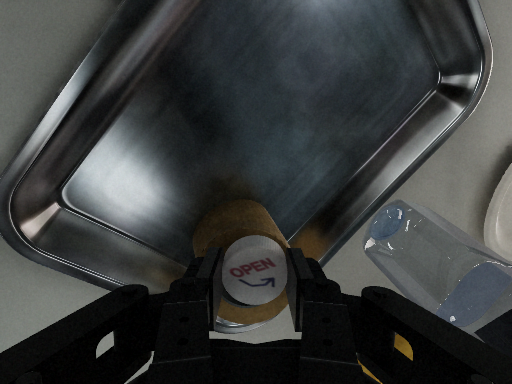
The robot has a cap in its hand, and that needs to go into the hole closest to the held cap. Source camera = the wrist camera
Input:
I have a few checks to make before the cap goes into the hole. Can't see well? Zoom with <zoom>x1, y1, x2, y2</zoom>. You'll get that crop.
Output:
<zoom>130, 150, 330, 350</zoom>
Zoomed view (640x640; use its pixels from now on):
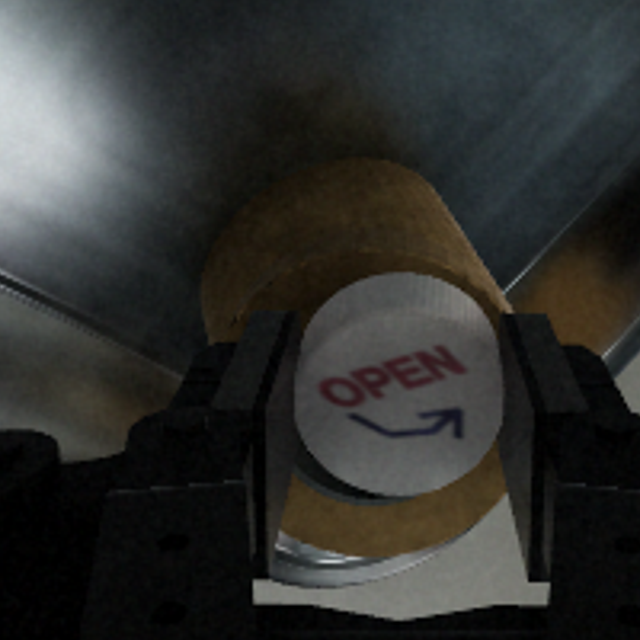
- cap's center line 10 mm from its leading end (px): (398, 396)
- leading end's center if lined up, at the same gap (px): (371, 443)
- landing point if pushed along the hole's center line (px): (398, 335)
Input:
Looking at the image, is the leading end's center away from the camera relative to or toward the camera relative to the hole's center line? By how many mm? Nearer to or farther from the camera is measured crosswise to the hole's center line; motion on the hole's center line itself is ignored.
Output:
toward, 13.3 mm
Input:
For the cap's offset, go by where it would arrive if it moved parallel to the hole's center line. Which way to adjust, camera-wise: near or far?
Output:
Far.
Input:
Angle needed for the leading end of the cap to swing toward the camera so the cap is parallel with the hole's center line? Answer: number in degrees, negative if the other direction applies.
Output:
-5
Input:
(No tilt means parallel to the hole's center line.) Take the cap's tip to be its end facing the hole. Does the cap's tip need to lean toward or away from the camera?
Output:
It needs to lean away from the camera.
